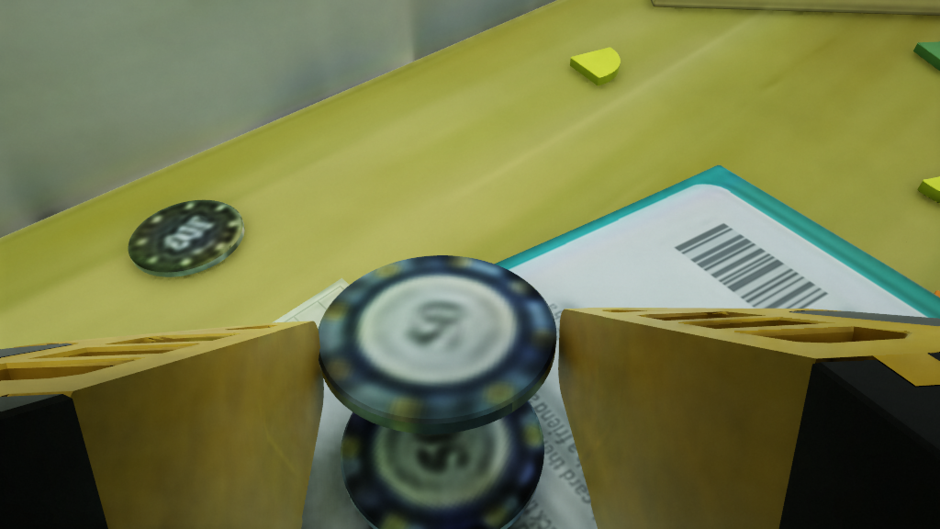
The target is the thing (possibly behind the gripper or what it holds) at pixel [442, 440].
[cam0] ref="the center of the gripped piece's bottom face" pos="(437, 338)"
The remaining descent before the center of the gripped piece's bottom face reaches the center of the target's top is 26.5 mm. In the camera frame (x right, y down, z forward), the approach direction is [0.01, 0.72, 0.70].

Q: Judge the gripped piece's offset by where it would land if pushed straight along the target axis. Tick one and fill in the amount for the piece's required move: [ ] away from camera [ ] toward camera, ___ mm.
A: Toward camera, 4 mm
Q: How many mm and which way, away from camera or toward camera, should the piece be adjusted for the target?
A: 4 mm toward the camera.
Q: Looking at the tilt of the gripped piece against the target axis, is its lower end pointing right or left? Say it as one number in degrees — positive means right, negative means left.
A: -0.9
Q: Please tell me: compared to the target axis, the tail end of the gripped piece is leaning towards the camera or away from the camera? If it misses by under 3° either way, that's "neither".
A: Away
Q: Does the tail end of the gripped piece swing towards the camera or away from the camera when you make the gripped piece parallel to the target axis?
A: Towards
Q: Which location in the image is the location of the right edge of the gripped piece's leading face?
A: (552, 330)
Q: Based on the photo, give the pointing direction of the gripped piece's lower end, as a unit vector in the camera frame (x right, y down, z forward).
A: [0.01, 0.79, 0.61]
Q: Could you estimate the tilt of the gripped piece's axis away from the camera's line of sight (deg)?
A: 45.6
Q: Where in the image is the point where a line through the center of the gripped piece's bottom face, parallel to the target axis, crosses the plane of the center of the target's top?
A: (444, 422)
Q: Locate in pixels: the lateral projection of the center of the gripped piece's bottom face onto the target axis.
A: (435, 358)
